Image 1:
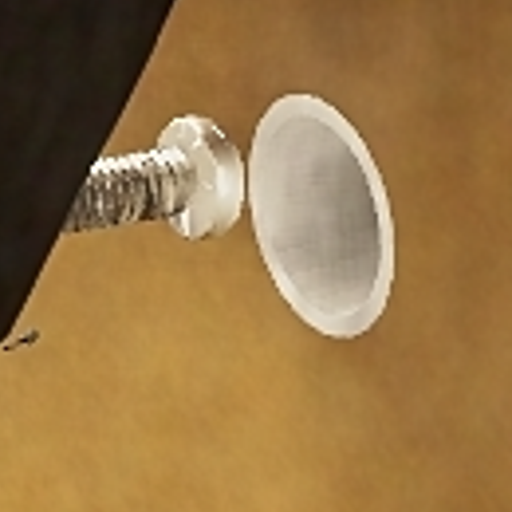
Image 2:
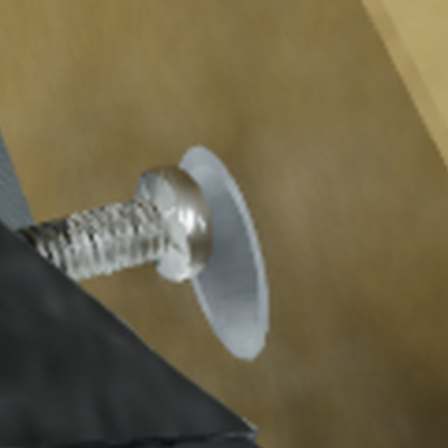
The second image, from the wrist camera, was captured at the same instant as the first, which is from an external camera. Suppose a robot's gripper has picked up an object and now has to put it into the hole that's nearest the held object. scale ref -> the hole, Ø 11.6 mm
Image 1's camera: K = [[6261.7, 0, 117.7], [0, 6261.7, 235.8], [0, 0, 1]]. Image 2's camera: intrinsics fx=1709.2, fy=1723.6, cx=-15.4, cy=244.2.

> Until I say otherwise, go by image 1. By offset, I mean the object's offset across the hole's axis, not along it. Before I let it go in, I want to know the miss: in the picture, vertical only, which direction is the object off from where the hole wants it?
Up
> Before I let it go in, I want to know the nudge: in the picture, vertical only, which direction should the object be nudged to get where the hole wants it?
Down
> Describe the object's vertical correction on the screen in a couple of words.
Move it down
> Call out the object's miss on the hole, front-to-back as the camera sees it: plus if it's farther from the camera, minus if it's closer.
+4 mm
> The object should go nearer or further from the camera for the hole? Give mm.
Nearer, 4 mm.
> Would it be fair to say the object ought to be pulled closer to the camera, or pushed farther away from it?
pulled
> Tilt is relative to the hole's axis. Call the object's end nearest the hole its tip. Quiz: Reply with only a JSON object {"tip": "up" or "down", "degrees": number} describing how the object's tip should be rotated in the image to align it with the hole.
{"tip": "up", "degrees": 5}
